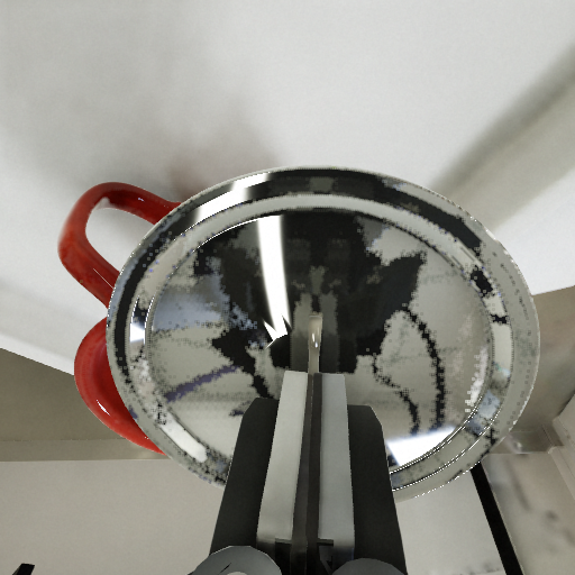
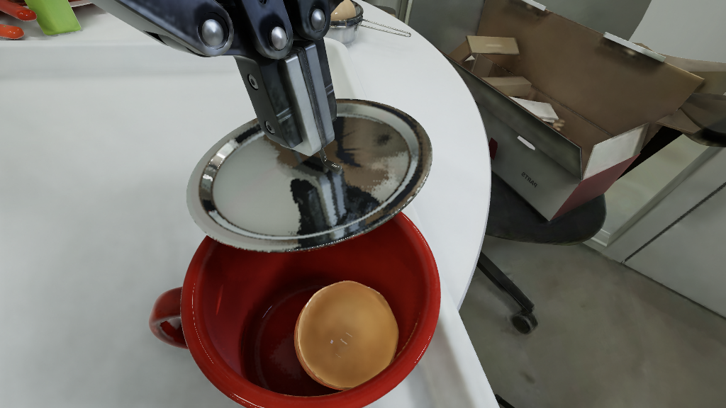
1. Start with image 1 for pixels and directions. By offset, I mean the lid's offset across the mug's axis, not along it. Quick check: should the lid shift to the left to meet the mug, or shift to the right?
It should shift to the left.
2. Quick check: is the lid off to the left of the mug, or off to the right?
It's off to the right.
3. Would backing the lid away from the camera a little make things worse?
No
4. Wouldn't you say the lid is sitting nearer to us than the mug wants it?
Yes
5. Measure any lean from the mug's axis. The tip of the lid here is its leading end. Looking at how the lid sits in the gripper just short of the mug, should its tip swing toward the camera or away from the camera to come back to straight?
Its tip should swing 12° toward the camera.
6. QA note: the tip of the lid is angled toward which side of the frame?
Right
